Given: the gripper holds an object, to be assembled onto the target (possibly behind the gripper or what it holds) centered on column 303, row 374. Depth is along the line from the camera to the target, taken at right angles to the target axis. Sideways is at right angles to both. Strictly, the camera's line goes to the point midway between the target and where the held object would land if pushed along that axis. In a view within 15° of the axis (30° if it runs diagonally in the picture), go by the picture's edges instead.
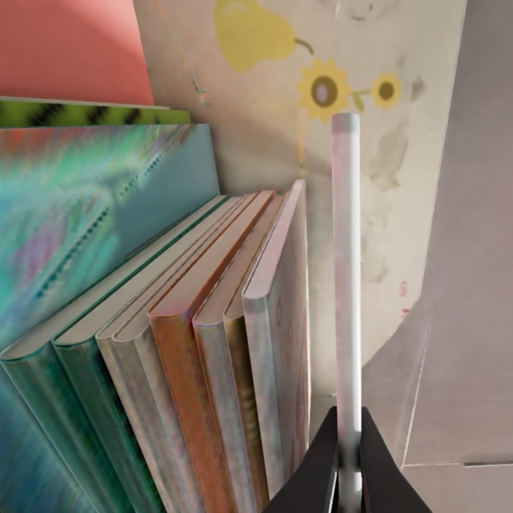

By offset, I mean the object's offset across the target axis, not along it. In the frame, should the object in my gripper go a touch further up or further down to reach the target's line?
down
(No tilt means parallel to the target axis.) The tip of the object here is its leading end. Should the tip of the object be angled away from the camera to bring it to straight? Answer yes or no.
no
